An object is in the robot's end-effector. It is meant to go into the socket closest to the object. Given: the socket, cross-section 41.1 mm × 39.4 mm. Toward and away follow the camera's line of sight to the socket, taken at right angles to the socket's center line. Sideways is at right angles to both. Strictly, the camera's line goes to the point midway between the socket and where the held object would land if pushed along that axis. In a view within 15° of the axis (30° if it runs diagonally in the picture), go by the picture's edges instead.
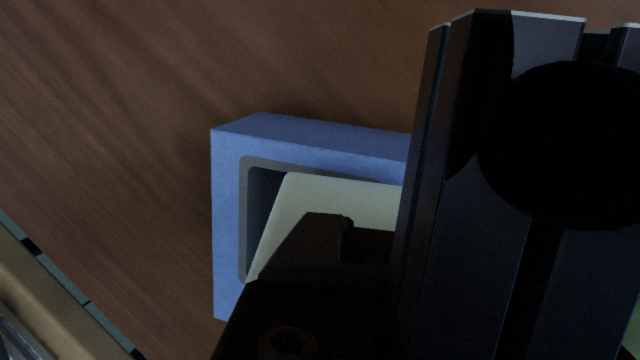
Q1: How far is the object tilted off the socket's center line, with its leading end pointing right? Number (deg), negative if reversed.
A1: -10
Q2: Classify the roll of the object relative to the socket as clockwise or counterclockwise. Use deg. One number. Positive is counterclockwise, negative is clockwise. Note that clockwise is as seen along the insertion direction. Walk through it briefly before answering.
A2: Across its leading end, its midline runs from [279, 230] to [400, 247]
Matched to the socket, that would run from [279, 231] to [400, 246]
So it's rolled about 1° clockwise
Answer: -1
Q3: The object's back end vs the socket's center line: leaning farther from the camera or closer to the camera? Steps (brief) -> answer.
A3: Leading end at [339, 239]
10 mm back along its center line: [338, 254]
If it were straight, that would be at [329, 255]
The difference has a component of 6.2 px closer to the camera
At about 3.19 px/mm, that's 6.2 / 3.19 = 1.9 mm
Its back end leans asin(1.9 / 10) = 11° that way, so its leading end points farther from the camera
Answer: closer
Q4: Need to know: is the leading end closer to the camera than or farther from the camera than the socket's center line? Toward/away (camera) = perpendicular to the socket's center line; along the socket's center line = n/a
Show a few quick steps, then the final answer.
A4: Leading end at [339, 239], socket at [302, 237]
Gap along the axis ≈ 5.7 mm
Pushed straight in, it lands at [345, 230]
Its miss has a component of 30.9 px closer to the camera
Scale that way ≈ 2.78 px/mm
Offset = 30.9 / 2.78 = 11.1 mm
Answer: closer
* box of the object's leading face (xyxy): [274, 169, 411, 304]
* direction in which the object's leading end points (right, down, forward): [0.08, -0.25, 0.96]
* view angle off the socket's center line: 34°
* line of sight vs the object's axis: 23°
